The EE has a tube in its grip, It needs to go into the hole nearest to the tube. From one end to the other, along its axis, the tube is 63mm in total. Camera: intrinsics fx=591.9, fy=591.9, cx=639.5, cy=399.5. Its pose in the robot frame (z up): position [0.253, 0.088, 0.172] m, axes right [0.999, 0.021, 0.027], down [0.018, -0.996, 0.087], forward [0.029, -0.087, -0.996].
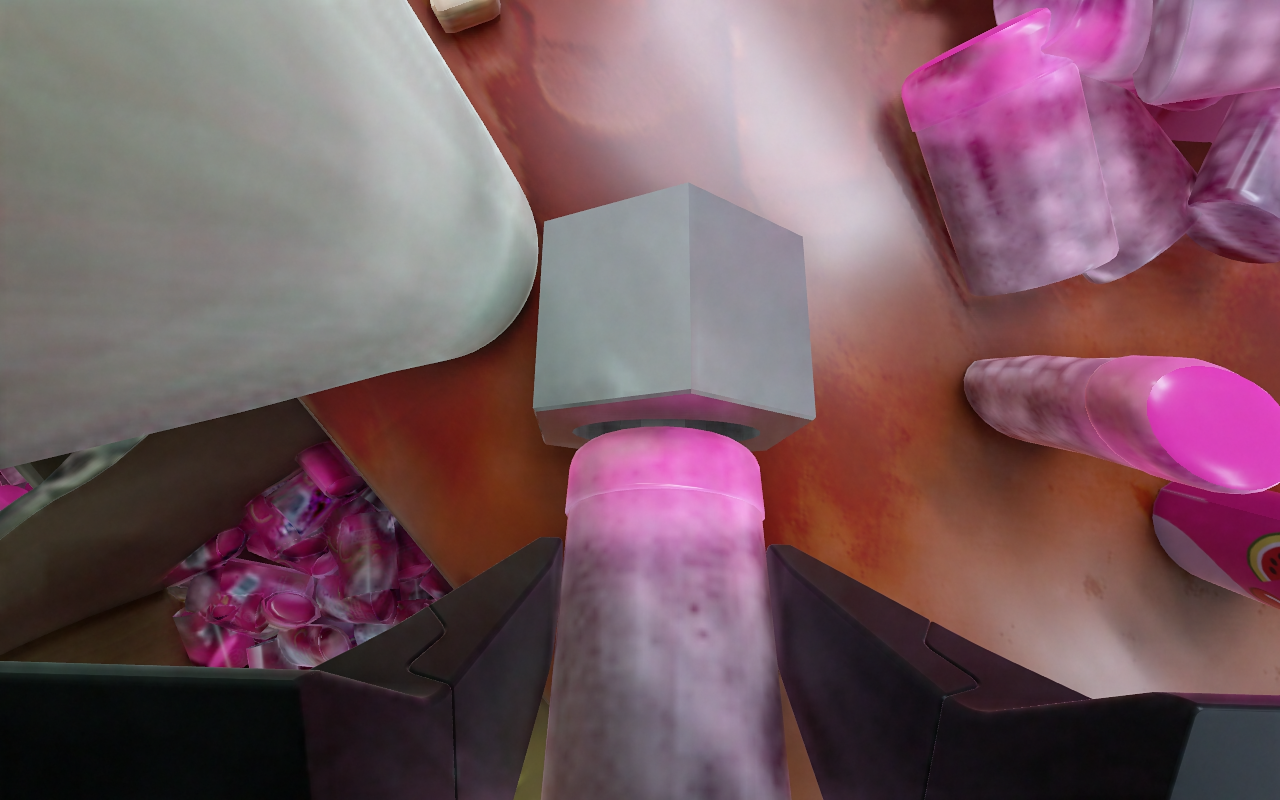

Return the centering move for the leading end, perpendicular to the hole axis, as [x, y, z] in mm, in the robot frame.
[0.9, -2.5, -6.6]
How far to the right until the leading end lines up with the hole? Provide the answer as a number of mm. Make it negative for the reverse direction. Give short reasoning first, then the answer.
Leading end at (664, 449), hole at (666, 433)
Gap along the axis ≈ 4.9 mm
Pushed straight in, it lands at (664, 426)
Its miss has a component of 1.8 px to the left
Scale that way ≈ 4.75 px/mm
Offset = 1.8 / 4.75 = 0.4 mm
Final answer: +0.4
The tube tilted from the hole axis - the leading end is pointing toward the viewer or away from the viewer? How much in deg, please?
21 degrees away
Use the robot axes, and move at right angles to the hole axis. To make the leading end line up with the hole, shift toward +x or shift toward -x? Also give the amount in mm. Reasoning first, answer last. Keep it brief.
Move to the right ≈ 0.4 mm, along [1.00, 0.03, 0.07]
Move away from the viewer ≈ 7.1 mm, along [0.07, -0.35, -0.93]
x: 0.4 × 1.0 + 7.1 × 0.07 = 0.9 mm
Final answer: 0.9 mm +x
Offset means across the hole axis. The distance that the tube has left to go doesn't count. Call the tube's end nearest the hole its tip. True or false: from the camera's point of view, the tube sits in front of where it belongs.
True
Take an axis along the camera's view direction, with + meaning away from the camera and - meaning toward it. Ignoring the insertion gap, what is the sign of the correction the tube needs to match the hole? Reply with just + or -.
+
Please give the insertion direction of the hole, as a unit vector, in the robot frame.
[0.00, 0.93, -0.36]
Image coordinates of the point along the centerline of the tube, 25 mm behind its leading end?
(665, 569)
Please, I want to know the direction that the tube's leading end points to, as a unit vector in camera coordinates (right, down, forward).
[0.02, -0.80, 0.59]
